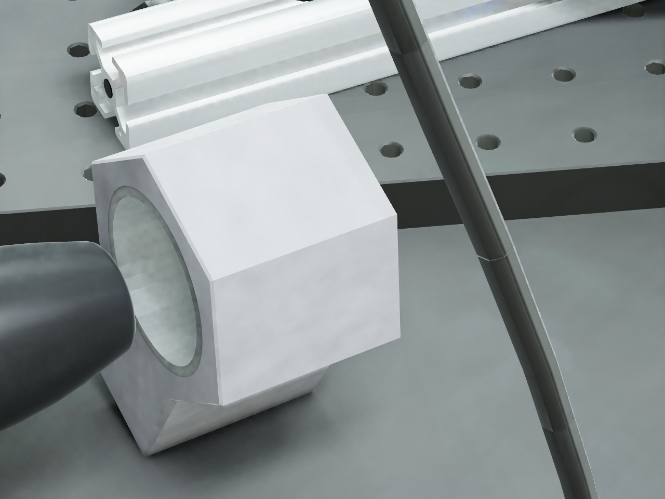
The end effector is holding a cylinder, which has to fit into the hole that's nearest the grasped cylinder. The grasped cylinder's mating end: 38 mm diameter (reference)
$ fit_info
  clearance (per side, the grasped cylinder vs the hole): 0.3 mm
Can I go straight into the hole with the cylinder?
Yes. It's lined up and straight, so push it straight in.

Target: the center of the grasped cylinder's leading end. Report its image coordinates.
[111, 295]

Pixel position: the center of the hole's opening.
[153, 282]

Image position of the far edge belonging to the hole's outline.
[125, 292]

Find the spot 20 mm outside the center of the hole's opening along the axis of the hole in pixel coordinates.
[70, 311]

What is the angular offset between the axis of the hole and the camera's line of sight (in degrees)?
70°

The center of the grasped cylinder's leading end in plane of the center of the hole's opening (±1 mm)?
No

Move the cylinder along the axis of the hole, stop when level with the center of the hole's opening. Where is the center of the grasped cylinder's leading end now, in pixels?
[153, 280]

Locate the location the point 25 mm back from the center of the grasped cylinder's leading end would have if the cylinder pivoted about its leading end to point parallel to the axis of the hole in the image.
[5, 333]

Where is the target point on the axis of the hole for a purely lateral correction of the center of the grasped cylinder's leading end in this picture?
[112, 296]

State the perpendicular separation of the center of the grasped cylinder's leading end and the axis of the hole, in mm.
0.4 mm
